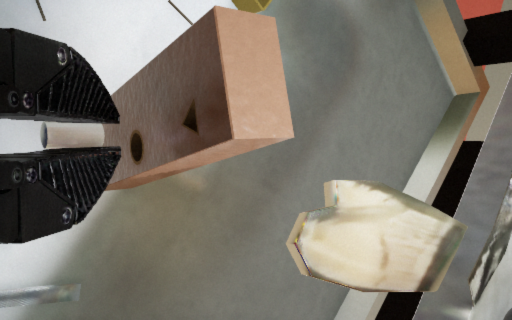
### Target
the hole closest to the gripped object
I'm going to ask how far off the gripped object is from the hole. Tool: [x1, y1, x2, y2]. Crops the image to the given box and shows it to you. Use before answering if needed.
[20, 50, 170, 200]
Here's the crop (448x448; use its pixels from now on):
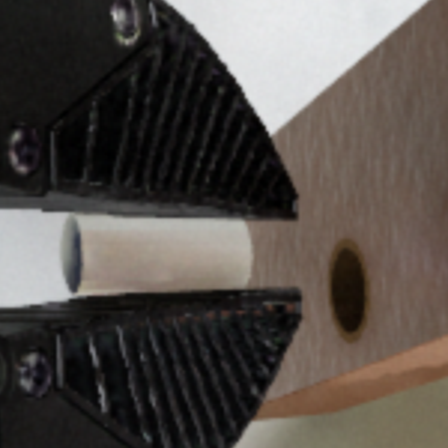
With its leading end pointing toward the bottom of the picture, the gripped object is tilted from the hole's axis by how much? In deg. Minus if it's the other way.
+1
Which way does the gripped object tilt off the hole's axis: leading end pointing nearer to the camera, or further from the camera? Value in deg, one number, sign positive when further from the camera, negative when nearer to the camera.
+1
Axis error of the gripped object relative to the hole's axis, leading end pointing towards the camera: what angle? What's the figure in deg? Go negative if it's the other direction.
-1
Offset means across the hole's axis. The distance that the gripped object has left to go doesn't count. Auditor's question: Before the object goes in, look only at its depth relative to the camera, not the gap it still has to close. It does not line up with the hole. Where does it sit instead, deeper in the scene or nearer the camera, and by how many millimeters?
Nearer the camera, 2.1 mm
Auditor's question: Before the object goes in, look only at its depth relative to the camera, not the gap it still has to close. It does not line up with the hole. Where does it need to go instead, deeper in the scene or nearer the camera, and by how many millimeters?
Deeper in the scene, 2.1 mm
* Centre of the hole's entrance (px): (348, 290)
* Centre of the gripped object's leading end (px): (241, 253)
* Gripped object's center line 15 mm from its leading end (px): (141, 254)
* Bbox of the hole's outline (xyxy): [331, 247, 365, 333]
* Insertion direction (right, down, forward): [0.78, -0.06, 0.62]
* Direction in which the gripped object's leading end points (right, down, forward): [0.77, -0.04, 0.64]
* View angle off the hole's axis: 67°
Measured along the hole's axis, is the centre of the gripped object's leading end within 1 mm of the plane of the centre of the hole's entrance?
No
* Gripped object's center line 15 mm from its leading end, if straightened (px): (141, 255)
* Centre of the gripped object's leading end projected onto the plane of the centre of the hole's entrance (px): (351, 251)
